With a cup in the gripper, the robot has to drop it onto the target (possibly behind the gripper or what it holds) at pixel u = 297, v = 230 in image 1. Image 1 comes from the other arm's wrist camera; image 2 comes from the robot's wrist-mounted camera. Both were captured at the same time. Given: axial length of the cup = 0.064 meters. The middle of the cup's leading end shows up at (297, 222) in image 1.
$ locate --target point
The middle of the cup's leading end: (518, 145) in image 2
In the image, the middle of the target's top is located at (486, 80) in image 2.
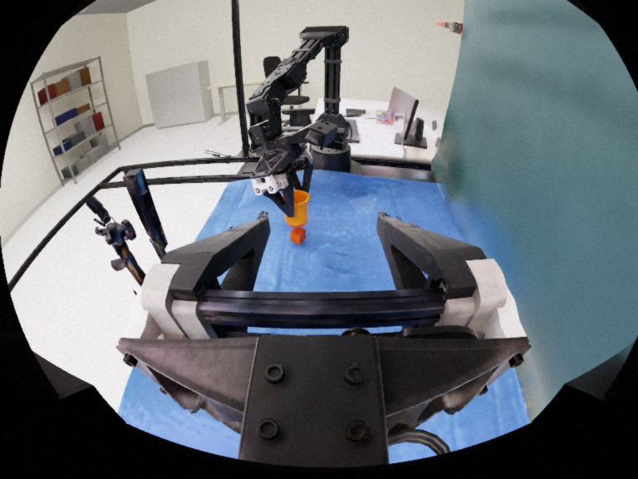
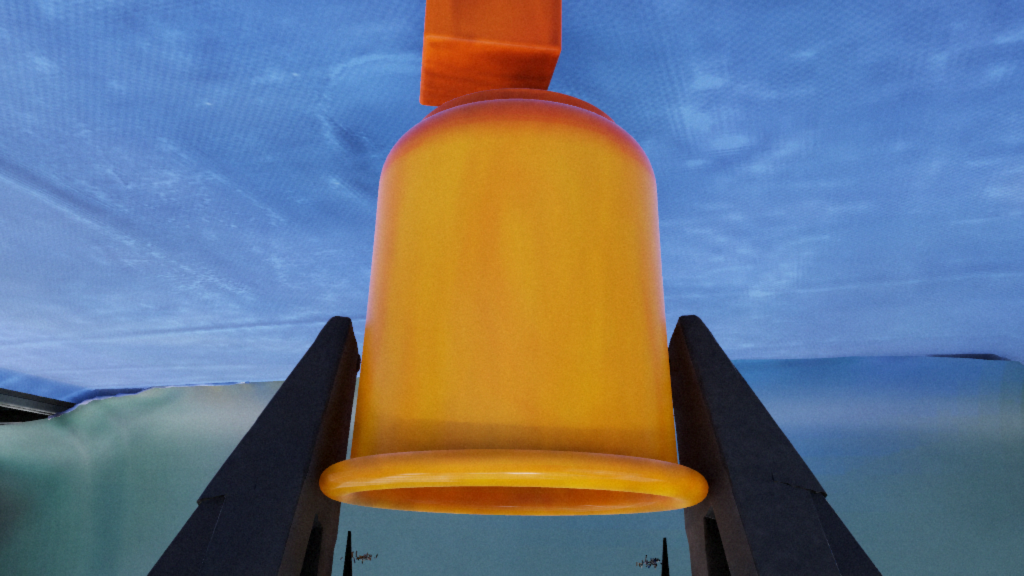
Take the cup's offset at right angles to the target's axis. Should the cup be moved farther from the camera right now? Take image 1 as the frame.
No

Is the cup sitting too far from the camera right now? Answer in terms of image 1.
Yes

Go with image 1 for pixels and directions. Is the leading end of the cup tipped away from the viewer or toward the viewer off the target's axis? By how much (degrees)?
1 degree toward

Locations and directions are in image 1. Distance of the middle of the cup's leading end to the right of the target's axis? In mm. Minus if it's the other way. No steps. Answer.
-1.0

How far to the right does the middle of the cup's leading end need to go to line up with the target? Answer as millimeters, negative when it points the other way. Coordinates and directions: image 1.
1.0

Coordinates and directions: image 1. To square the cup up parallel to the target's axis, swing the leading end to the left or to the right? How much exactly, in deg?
1 degree left
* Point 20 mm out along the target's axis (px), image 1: (297, 223)
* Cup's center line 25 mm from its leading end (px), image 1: (296, 213)
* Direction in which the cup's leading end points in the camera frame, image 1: [0.01, 0.77, 0.64]
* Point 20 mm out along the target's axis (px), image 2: (482, 173)
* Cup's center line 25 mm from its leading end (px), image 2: (516, 272)
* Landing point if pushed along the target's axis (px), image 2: (520, 68)
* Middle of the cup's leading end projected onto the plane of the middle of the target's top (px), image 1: (297, 228)

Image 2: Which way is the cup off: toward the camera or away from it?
Toward the camera, 4.6 mm.

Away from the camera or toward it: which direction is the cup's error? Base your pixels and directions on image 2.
Toward the camera.

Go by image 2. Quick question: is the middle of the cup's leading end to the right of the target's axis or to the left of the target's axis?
Right

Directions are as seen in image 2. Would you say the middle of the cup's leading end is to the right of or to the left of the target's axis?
Right
